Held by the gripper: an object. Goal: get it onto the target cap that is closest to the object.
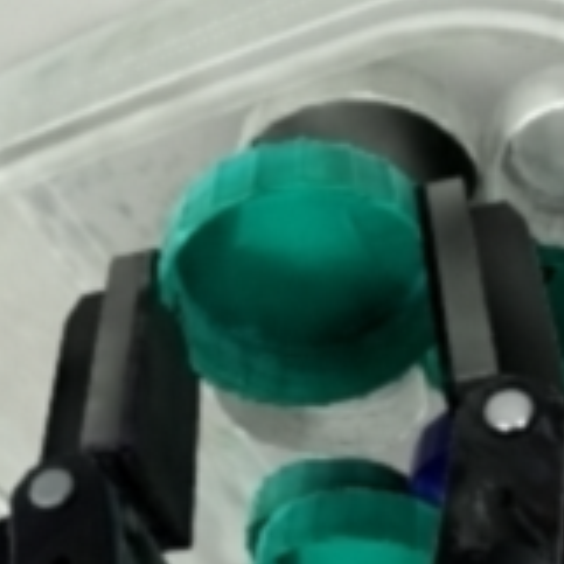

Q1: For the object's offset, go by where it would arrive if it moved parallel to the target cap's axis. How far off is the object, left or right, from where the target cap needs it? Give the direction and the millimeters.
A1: 7 mm left
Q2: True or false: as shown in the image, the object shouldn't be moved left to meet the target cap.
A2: True
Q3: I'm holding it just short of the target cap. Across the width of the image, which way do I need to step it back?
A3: To the right.
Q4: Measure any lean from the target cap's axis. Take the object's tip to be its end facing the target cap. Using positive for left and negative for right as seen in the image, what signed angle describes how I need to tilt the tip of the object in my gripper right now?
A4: -6°
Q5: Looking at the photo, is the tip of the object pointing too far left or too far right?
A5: It's pointing too far left.
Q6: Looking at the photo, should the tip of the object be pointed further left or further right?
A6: It should be pointed further right.
